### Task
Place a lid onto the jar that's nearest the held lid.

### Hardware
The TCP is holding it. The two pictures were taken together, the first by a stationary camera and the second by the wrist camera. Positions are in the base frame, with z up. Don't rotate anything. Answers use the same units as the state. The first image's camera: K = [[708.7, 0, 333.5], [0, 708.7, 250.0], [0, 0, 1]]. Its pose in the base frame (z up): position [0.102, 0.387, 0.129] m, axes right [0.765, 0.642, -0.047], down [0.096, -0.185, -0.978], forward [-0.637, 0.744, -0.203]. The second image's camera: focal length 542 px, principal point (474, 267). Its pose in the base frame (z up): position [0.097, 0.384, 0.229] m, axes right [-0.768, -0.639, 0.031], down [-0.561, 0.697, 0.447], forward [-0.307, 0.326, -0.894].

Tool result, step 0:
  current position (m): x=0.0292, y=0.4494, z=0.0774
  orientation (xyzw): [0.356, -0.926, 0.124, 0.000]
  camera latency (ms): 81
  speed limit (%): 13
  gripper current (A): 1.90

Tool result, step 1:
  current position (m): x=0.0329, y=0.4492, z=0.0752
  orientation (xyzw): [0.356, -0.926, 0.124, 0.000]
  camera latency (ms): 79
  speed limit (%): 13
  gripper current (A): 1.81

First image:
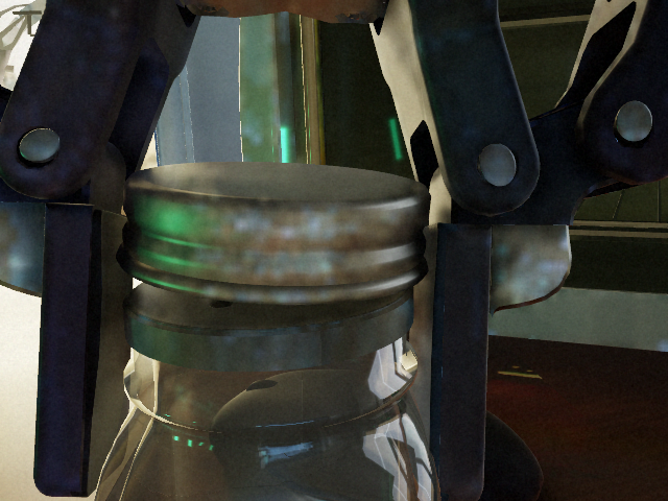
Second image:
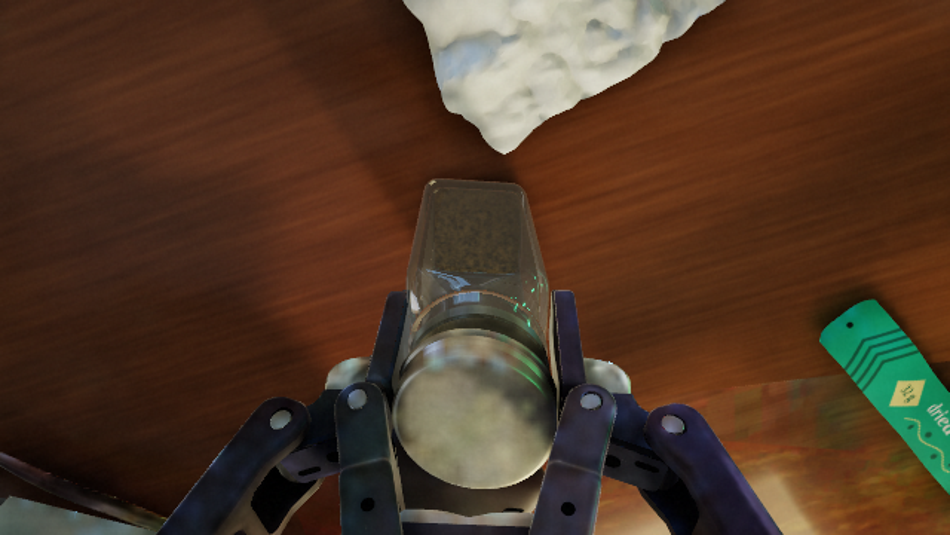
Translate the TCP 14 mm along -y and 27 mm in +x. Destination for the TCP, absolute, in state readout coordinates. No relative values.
x=0.0599, y=0.4352, z=0.0752
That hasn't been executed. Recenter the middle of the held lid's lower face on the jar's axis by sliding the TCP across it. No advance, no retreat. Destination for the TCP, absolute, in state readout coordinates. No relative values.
x=0.0356, y=0.4455, z=0.0752
